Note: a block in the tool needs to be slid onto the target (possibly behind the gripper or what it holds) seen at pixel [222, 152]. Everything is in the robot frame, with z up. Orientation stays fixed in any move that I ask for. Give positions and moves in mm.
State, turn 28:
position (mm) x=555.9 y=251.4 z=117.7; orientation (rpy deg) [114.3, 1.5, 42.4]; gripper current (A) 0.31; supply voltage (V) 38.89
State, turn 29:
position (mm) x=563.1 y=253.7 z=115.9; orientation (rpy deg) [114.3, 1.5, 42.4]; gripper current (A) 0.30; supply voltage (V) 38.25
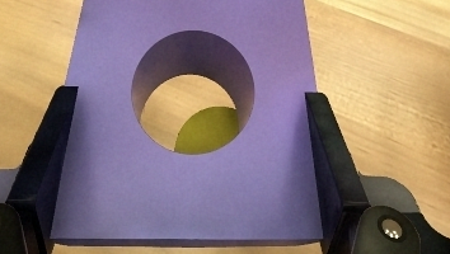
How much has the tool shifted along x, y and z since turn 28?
x=7.2 y=2.3 z=-1.8
